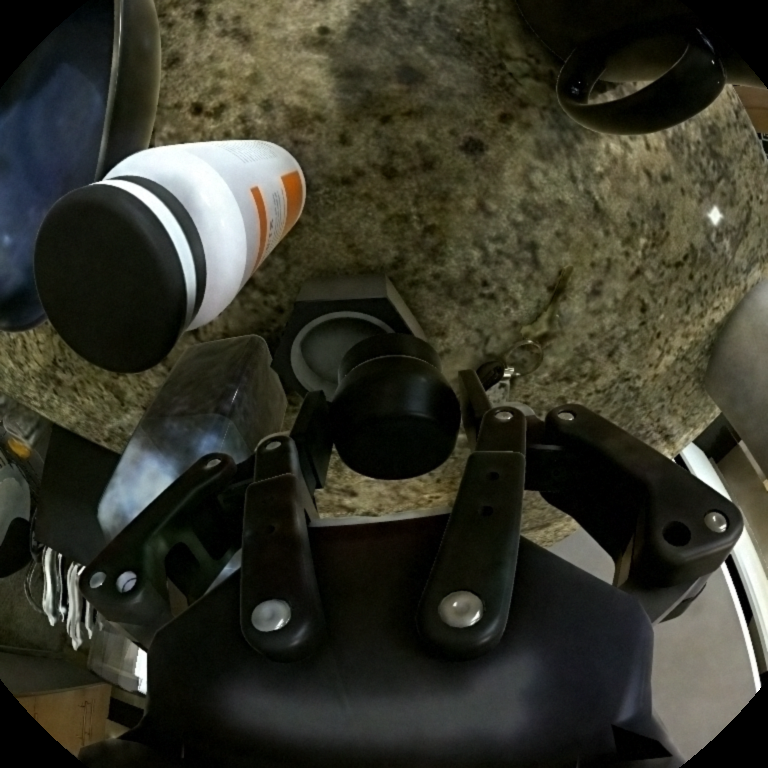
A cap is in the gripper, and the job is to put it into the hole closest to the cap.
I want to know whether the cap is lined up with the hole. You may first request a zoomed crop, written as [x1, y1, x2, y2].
[220, 230, 510, 520]
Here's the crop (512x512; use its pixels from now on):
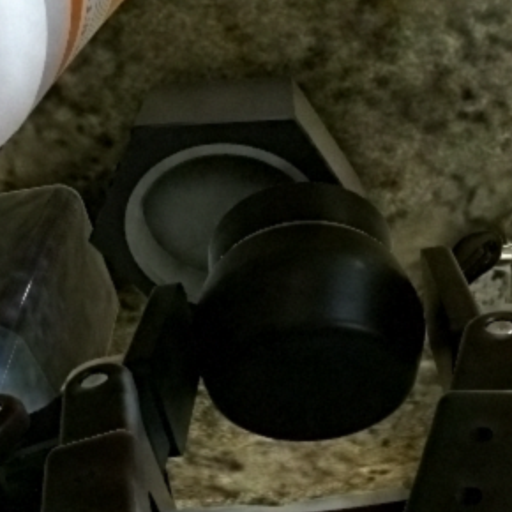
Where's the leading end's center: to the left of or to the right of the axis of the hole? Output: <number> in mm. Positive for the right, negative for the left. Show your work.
Leading end at (301, 256), hole at (225, 234)
Gap along the axis ≈ 8.4 mm
Pushed straight in, it lands at (299, 237)
Its miss has a component of 74.0 px to the right
Scale that way ≈ 3.74 px/mm
Offset = 74.0 / 3.74 = 19.8 mm
Final answer: 19.8
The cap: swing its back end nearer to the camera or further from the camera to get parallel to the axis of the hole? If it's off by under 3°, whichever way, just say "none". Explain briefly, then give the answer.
Leading end at (301, 256)
30 mm back along its center line: (309, 348)
If it were straight, that would be at (307, 342)
The difference has a component of 5.7 px further from the camera
At about 3.06 px/mm, that's 5.7 / 3.06 = 1.9 mm
Its back end leans asin(1.9 / 30) = 4° that way, so its leading end points nearer to the camera
Final answer: nearer
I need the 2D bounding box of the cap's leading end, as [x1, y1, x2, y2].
[208, 180, 392, 318]
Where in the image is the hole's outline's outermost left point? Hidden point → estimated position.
(135, 234)
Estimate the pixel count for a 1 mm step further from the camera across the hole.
3.0
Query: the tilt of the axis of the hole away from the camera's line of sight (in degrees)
37
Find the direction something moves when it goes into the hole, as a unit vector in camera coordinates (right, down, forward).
[-0.03, -0.65, 0.76]
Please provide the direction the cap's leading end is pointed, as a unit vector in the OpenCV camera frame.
[-0.05, -0.69, 0.72]
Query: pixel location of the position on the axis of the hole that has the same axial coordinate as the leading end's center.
(224, 254)
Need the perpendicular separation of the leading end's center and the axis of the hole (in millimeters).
19.8
